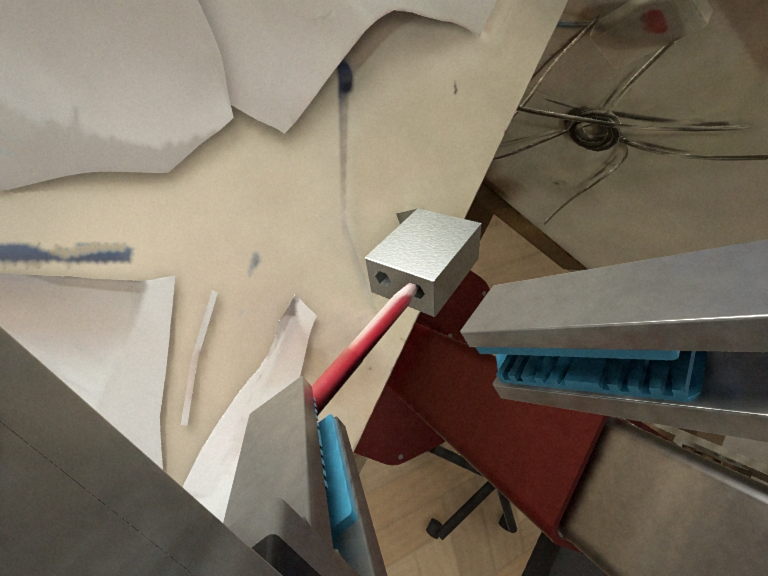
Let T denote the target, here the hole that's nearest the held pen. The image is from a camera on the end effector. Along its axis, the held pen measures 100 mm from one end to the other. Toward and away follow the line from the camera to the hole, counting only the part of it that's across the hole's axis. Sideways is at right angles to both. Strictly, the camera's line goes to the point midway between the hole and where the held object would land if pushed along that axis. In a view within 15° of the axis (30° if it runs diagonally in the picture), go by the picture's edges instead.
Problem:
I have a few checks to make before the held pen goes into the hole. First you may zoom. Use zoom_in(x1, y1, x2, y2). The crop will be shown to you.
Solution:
zoom_in(340, 230, 440, 330)
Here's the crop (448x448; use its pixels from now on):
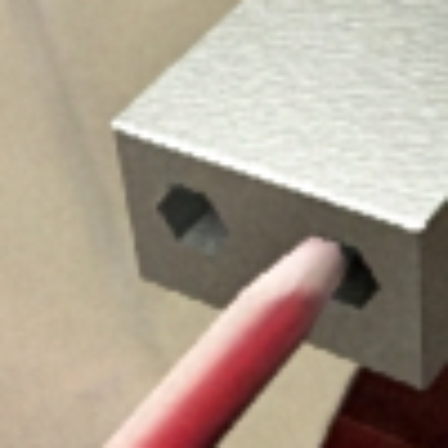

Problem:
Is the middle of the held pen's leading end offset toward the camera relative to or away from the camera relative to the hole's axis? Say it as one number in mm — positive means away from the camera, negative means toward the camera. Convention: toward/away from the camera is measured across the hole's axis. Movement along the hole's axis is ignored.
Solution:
-6.6

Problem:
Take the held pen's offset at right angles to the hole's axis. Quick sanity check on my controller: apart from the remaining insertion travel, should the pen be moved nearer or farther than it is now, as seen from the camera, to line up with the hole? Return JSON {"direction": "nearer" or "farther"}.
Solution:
{"direction": "farther"}

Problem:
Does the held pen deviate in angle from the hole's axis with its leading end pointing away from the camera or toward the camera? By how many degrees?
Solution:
0°
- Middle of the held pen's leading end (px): (338, 243)
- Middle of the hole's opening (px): (339, 272)
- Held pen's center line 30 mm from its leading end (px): (187, 418)
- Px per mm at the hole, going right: 8.7
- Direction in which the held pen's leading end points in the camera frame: [0.56, -0.59, 0.58]
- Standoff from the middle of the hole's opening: 2.1 mm
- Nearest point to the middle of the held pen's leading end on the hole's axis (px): (329, 283)
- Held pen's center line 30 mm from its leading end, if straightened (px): (185, 419)
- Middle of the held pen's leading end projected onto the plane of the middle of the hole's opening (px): (348, 232)
